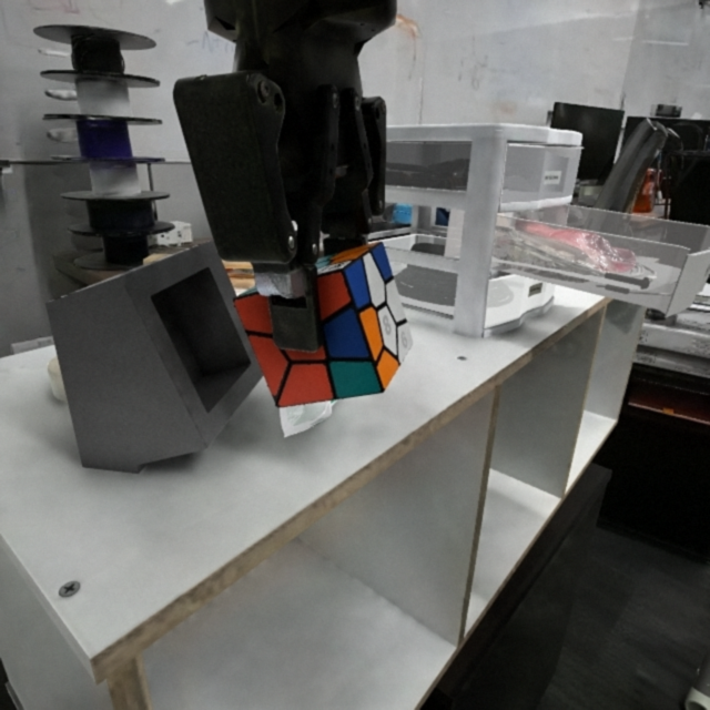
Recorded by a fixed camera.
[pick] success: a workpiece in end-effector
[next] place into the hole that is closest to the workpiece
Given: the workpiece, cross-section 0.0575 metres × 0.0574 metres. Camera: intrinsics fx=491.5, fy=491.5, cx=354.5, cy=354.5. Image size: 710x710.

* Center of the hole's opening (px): (208, 335)
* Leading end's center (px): (282, 334)
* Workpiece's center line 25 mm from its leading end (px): (323, 324)
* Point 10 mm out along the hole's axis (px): (224, 330)
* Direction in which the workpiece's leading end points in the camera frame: [-0.89, 0.17, 0.42]
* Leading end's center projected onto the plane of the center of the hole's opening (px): (216, 352)
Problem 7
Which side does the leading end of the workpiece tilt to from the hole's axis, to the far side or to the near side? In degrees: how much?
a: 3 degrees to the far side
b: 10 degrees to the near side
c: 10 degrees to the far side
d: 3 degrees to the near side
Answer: c
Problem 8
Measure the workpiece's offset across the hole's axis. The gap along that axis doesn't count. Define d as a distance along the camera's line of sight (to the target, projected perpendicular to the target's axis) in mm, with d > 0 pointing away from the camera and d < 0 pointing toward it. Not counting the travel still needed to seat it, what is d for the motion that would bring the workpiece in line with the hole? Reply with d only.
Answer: -2.5
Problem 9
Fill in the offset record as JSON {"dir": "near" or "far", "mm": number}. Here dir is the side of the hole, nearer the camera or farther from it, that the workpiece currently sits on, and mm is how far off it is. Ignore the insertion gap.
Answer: {"dir": "far", "mm": 2.5}
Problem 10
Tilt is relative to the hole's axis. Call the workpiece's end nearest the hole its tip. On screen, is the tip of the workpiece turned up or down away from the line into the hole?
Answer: up
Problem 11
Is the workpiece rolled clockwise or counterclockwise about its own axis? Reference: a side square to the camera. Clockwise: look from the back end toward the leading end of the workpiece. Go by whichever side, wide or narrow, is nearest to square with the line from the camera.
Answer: Counterclockwise
